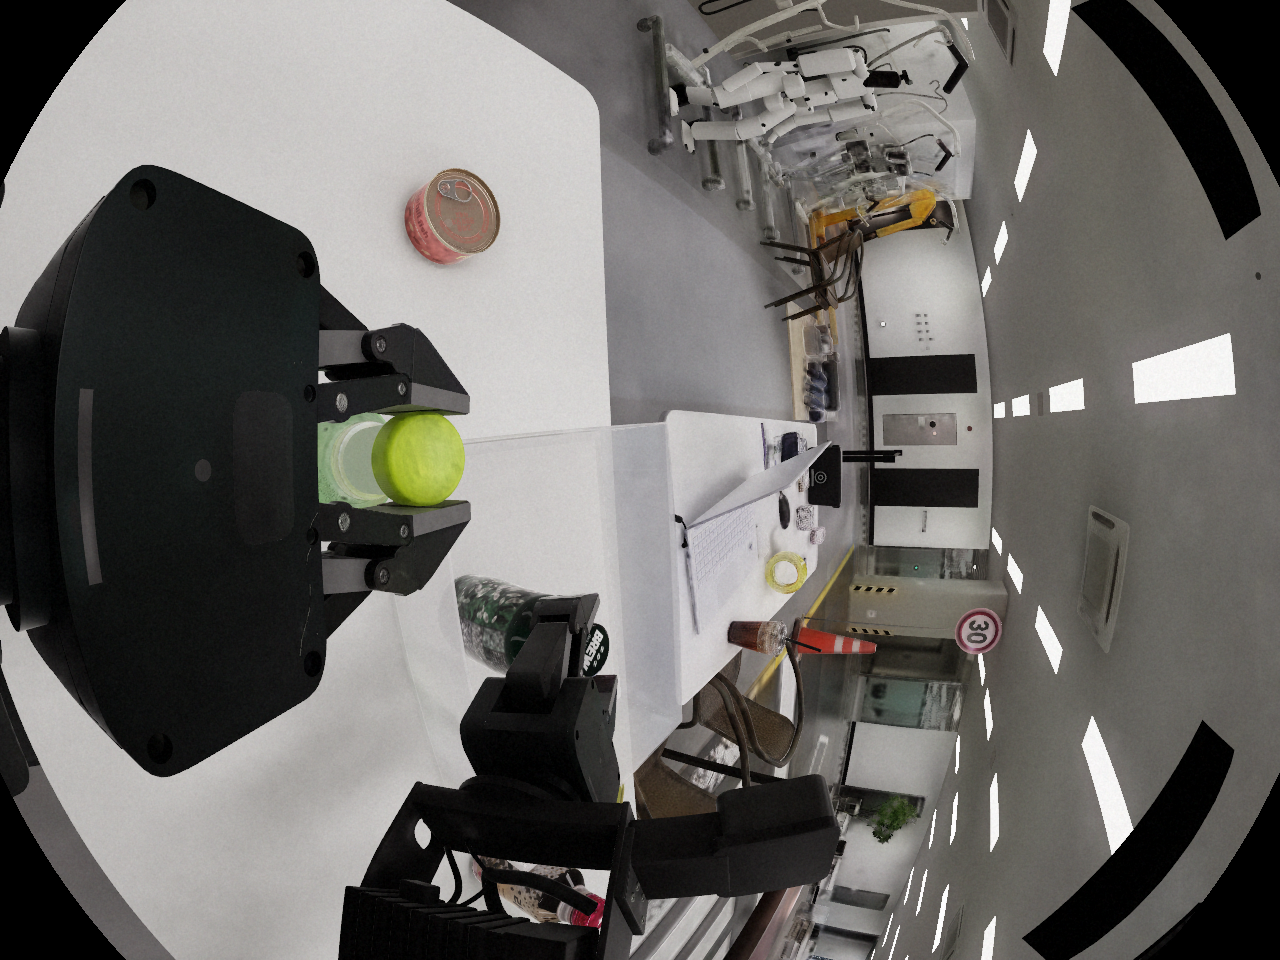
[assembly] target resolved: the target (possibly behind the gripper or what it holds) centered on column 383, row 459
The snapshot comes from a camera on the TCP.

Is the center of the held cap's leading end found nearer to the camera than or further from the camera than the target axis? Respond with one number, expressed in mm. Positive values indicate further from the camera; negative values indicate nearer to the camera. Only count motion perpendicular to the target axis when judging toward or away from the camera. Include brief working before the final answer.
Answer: Leading end at (411, 459), target at (383, 459)
Gap along the axis ≈ 25.3 mm
Pushed straight on, it lands at (379, 460)
Its miss has a component of 4.5 px nearer to the camera
Scale that way ≈ 2.31 px/mm
Offset = 4.5 / 2.31 = 1.9 mm
Answer: -1.9

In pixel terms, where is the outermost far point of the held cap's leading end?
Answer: (449, 457)

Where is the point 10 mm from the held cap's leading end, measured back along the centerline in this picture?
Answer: (426, 458)

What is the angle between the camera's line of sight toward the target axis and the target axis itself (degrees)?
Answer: 27 deg

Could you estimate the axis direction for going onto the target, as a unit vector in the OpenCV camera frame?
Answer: [-0.84, -0.01, 0.54]

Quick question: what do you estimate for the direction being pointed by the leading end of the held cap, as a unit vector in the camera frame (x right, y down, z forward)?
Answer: [-0.82, -0.02, 0.57]

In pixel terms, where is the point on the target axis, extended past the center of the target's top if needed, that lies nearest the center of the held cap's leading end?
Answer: (416, 458)

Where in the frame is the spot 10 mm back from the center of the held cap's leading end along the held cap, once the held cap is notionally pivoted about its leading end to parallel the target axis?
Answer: (427, 458)

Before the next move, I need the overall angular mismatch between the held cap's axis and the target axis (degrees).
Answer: 2 deg
